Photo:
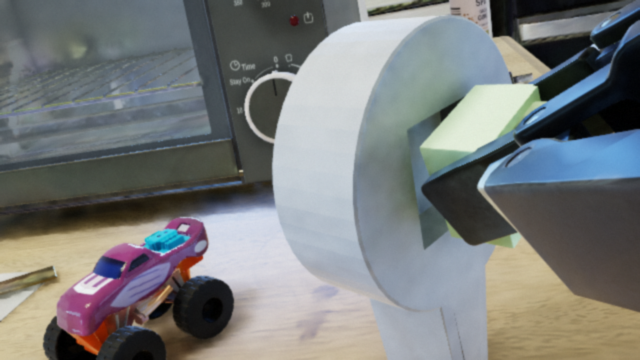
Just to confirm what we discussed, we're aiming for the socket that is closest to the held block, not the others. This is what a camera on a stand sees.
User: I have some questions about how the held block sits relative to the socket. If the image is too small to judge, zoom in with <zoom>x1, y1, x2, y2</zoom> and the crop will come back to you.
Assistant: <zoom>310, 30, 600, 320</zoom>
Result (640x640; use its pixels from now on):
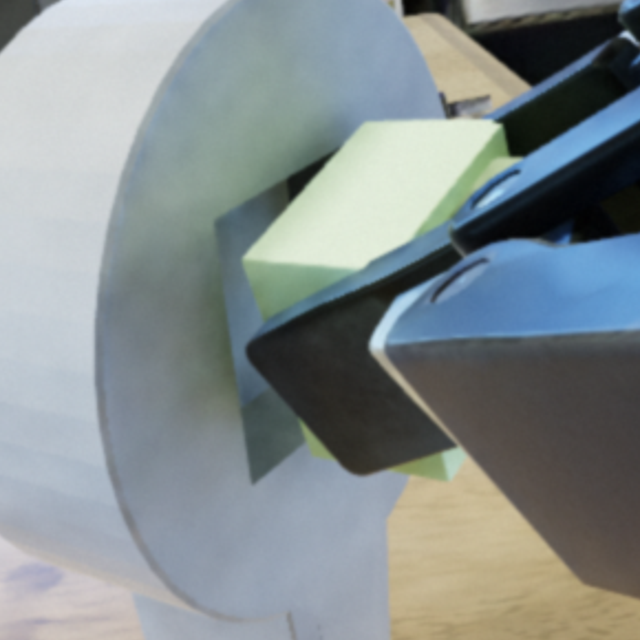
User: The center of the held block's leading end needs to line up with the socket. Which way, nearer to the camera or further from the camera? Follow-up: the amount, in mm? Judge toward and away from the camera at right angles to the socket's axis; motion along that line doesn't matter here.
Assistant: Further, 2.0 mm
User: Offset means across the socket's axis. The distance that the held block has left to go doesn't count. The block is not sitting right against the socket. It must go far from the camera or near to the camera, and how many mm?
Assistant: Far from the camera, by 2.0 mm.
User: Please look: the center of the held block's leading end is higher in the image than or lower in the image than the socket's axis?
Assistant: Higher
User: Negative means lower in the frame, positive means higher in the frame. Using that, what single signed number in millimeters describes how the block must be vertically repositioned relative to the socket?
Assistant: -2.4 mm
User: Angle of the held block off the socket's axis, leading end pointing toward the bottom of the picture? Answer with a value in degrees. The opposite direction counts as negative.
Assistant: 2
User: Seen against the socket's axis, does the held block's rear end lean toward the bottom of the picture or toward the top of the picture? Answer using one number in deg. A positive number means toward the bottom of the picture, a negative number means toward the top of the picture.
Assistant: -2
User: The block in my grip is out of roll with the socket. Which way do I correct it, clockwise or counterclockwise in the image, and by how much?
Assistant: Clockwise, by 14°.
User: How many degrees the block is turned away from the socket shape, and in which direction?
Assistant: 14° counterclockwise
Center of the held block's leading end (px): (338, 288)
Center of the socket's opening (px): (311, 303)
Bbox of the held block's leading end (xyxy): [240, 119, 420, 458]
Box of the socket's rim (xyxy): [213, 130, 392, 486]
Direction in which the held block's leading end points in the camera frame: [-0.71, -0.09, 0.70]
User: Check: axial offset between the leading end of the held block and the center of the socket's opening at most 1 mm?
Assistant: No
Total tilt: 2°
